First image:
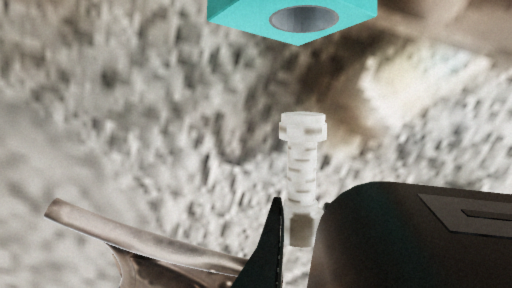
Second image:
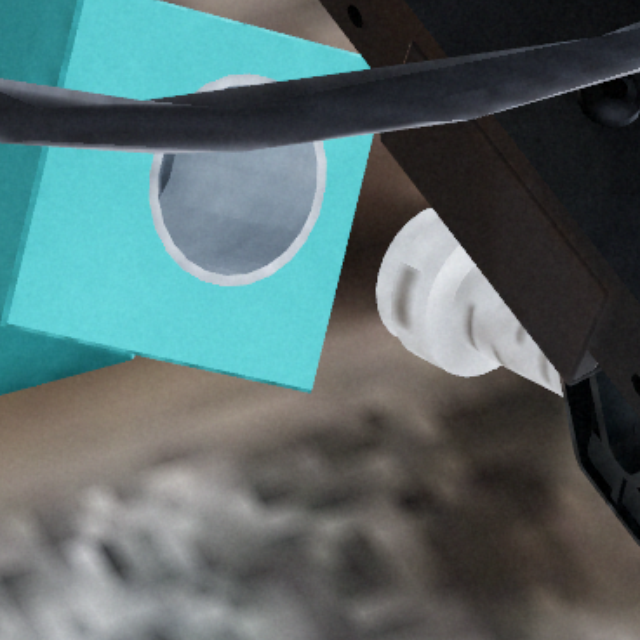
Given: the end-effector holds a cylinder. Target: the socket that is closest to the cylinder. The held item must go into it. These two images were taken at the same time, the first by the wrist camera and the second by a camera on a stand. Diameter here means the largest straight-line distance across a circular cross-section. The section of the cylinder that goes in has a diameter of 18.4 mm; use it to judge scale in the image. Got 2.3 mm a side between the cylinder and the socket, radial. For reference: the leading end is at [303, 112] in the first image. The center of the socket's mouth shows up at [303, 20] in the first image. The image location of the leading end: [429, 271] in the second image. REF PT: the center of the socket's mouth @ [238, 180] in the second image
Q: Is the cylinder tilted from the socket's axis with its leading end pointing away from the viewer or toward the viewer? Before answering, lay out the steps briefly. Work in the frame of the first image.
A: If it were straight, the cylinder would be seen about 83° from end-on
It's seen about 96° from end-on
Its rear end leans 96 - 83 = 13° away from the viewer, so its leading end points toward the viewer
=> Toward
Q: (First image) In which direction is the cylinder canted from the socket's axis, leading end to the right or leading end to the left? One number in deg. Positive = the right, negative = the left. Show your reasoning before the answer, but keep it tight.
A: Leading end at [303, 112]
50 mm back along its center line: [299, 232]
If it were straight, that would be at [300, 241]
The difference has a component of 1.1 px to the left
At about 2.51 px/mm, that's 1.1 / 2.51 = 0.4 mm
Its rear end leans asin(0.4 / 50) = 0° that way
=> 0
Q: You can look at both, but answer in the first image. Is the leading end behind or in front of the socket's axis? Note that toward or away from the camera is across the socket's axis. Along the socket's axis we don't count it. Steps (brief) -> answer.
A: The first image: leading end at [303, 112], socket at [303, 20]
The second image: leading end at [429, 271], socket at [238, 180]
Let g be the gap along the axis, d the offset away from the first image's camera, and s the offset to the right in the first image
s ≈ 0.6 mm
In the first image it looks 33.8 mm out along the axis: 0.93 g + 0.37 d = 33.8
In the second image it looks 5.5 mm across the axis (down is positive): 0.75 d - 0.66 s = 5.5
Solving: g = 33.2 mm, d = 7.9 mm
=> Behind
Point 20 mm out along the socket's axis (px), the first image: [302, 74]
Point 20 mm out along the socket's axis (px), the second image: [334, 201]
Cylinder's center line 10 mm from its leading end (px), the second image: [486, 300]
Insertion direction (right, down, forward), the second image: [-0.55, -0.15, 0.82]
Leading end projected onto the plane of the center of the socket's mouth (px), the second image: [266, 233]
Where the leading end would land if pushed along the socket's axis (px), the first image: [304, 28]
